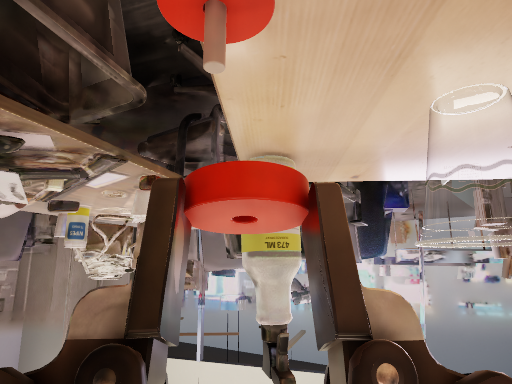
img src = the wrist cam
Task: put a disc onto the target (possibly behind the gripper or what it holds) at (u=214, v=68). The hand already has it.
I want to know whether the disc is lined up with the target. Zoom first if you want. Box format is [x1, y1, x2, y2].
[120, 40, 390, 310]
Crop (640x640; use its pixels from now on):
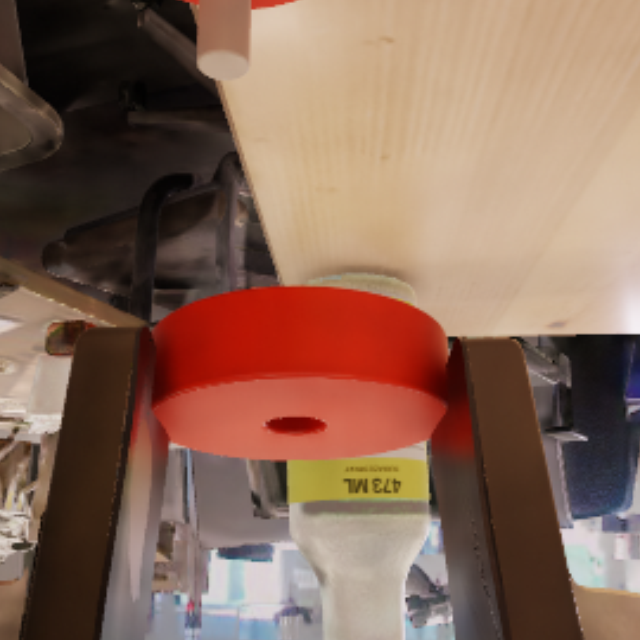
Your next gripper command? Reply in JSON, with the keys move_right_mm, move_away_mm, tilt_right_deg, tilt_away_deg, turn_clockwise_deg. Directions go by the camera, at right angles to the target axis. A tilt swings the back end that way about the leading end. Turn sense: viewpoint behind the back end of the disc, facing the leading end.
{"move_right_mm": -9.9, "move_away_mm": -4.0, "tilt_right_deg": 0, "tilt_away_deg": 8, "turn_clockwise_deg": 0}
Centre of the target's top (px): (223, 67)
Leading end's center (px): (298, 347)
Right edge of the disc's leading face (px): (443, 349)
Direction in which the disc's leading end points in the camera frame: [-0.02, -0.94, 0.35]
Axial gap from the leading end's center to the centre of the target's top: 35.9 mm
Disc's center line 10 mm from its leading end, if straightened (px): (298, 427)
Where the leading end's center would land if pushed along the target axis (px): (299, 87)
